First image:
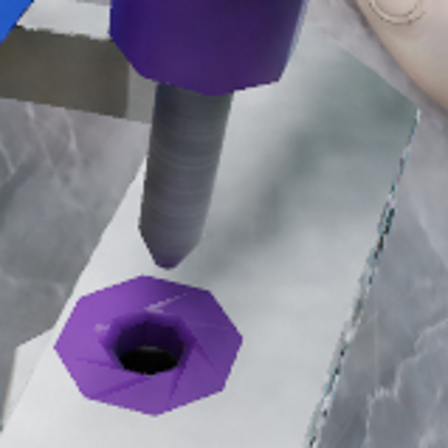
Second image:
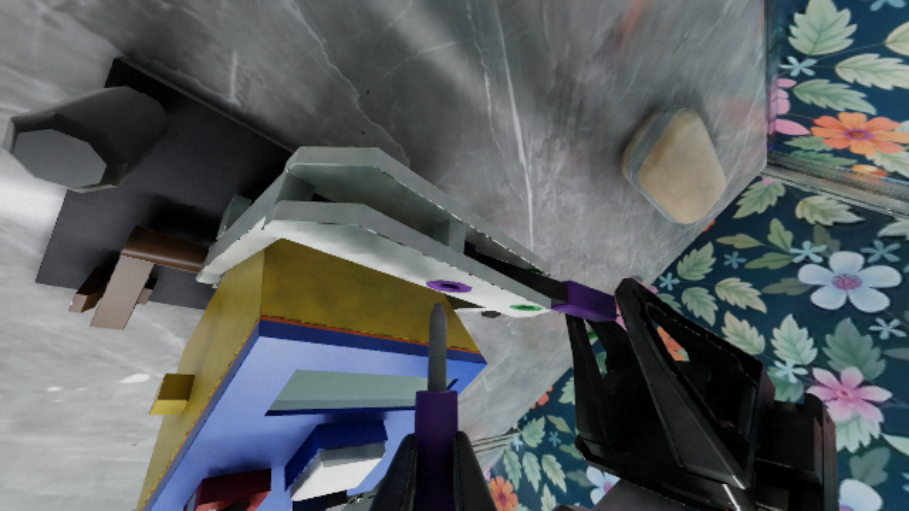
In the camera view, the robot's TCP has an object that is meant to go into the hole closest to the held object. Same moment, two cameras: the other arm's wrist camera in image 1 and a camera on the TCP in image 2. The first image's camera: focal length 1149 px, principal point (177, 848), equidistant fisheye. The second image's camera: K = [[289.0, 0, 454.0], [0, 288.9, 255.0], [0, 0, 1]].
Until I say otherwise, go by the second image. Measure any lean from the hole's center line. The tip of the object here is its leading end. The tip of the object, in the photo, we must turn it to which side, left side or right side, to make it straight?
right
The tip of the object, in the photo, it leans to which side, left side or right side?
left
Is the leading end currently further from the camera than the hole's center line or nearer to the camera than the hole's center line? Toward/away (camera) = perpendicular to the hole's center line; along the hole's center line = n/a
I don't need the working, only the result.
nearer
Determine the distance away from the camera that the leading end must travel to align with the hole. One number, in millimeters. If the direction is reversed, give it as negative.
3.2
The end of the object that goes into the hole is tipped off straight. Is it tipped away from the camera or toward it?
away
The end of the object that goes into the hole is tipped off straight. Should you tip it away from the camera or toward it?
toward
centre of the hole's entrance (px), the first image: (148, 342)
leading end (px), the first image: (166, 260)
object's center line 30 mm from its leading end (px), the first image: (206, 21)
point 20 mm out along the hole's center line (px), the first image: (150, 193)
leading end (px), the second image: (438, 303)
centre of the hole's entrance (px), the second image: (449, 286)
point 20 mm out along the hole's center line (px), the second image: (442, 342)
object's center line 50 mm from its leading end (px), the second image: (435, 473)
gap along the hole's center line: 7.2 mm
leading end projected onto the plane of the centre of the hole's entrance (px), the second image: (440, 283)
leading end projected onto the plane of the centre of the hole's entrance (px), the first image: (165, 309)
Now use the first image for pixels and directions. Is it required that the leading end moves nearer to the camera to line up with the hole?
yes
